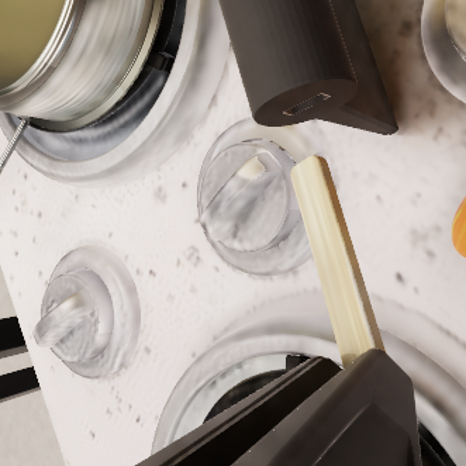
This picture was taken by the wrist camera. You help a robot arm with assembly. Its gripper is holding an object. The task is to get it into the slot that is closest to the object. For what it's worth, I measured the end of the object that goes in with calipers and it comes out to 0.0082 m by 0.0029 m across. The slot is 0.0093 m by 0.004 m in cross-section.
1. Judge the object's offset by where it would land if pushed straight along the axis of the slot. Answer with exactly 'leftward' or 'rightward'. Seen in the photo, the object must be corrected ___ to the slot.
rightward
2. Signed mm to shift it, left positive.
-3.6 mm
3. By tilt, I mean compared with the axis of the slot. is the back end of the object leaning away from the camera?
no
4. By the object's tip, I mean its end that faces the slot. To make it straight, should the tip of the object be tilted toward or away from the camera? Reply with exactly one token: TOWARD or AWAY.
TOWARD
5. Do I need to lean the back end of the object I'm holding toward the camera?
No.
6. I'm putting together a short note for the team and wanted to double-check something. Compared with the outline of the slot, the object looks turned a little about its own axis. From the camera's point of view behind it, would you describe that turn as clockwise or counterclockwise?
Counterclockwise
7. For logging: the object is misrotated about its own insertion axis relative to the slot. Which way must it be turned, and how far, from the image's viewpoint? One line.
clockwise 10 degrees
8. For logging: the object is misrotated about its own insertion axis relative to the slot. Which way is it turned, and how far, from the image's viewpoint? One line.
counterclockwise 10 degrees
